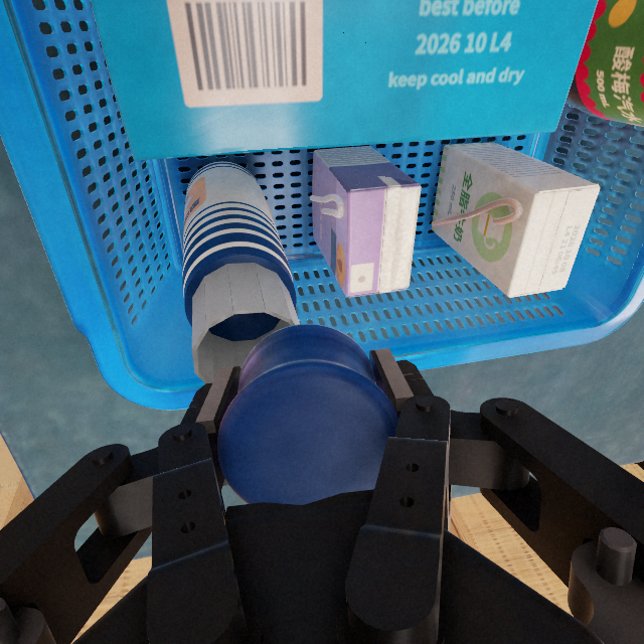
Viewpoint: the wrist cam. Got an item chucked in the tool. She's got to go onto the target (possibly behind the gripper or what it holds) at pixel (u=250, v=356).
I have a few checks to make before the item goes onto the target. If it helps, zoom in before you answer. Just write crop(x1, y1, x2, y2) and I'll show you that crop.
crop(70, 180, 410, 520)
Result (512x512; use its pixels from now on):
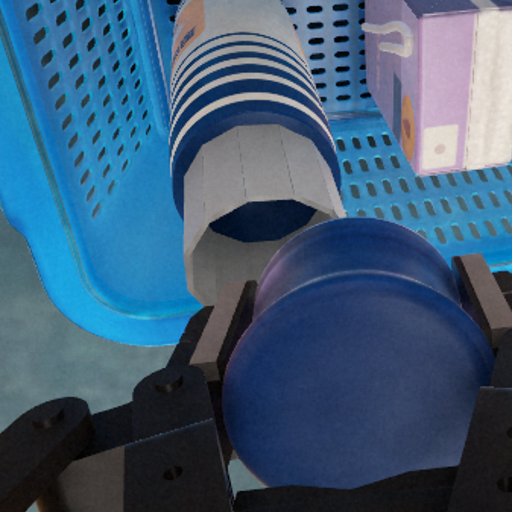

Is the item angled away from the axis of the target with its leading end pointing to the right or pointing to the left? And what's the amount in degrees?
Right, 7 deg

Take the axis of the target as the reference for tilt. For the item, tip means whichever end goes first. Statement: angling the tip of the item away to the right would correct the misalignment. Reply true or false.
false

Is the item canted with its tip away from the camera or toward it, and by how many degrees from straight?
Tip away from the camera, 17°

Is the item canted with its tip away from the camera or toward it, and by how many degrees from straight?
Tip away from the camera, 17°

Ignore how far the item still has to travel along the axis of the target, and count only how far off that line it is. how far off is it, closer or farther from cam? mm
farther, 7.1 mm
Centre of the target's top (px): (271, 265)
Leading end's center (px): (357, 312)
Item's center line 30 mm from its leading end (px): (362, 387)
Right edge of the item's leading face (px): (458, 294)
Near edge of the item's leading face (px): (342, 217)
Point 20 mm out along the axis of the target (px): (281, 323)
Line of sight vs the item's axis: 27 deg
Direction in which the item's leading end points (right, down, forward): [-0.06, -0.32, 0.95]
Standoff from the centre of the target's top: 15.1 mm
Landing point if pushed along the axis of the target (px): (345, 271)
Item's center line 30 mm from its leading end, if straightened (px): (389, 418)
